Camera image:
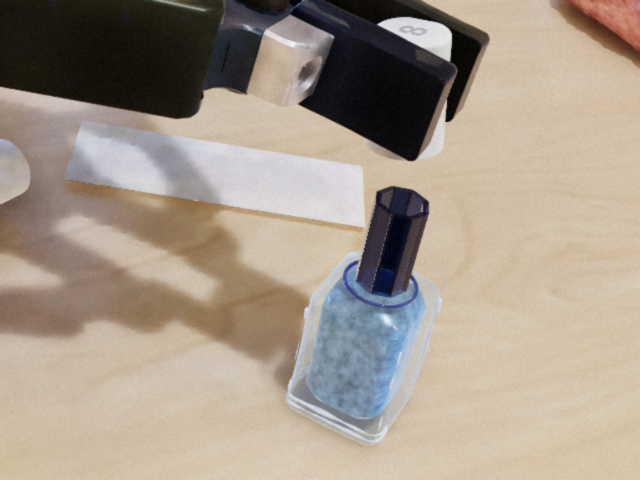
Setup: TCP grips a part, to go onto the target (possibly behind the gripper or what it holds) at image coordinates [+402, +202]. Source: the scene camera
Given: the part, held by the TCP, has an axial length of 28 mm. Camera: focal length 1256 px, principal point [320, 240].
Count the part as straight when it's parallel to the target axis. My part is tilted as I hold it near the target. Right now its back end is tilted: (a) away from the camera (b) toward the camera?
a

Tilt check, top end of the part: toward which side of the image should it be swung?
Right

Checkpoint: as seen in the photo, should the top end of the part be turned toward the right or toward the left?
right

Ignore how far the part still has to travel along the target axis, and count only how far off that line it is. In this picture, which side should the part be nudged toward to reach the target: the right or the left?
It should be nudged toward the right.

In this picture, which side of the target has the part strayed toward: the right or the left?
It has strayed toward the left.

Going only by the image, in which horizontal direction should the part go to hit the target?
Rightward
